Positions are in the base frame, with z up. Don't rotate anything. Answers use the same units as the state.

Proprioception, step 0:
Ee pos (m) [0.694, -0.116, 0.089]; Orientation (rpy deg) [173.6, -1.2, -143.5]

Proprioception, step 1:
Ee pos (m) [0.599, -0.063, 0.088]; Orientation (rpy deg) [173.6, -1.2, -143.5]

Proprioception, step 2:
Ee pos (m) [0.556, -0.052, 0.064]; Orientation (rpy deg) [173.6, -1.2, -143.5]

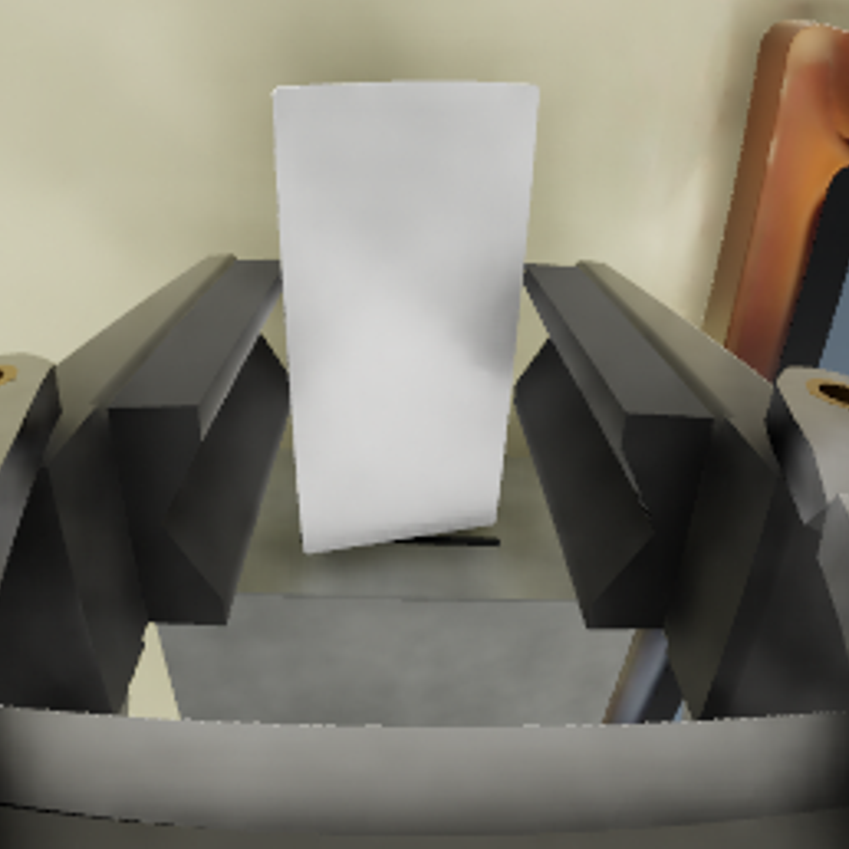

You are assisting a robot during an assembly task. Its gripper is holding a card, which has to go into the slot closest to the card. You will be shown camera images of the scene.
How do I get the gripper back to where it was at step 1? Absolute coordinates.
[0.599, -0.063, 0.088]
